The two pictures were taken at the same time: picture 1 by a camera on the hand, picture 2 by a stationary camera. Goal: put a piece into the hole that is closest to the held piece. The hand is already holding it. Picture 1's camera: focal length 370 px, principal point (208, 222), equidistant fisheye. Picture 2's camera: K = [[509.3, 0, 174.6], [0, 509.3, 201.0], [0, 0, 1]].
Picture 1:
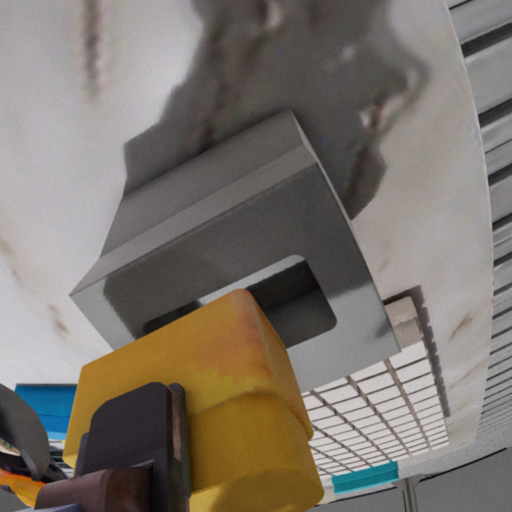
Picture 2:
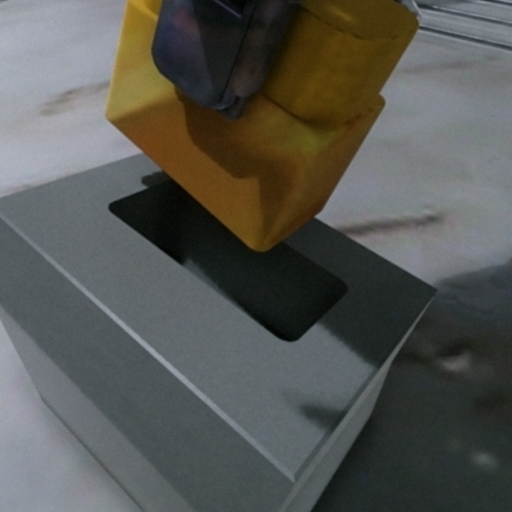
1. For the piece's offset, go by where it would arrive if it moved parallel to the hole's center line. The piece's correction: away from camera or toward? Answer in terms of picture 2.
Toward the camera.

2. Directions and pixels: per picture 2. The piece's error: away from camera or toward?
Away from the camera.

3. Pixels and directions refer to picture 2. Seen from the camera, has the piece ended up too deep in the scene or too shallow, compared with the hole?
Too deep

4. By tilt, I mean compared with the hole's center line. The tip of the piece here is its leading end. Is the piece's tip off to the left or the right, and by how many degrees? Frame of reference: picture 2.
The left, 4.7°

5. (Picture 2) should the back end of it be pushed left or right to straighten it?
left

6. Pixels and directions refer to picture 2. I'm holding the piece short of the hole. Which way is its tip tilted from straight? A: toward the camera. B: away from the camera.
B

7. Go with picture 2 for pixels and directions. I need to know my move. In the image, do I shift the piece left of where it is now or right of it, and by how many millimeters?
Right of it, 10.6 mm
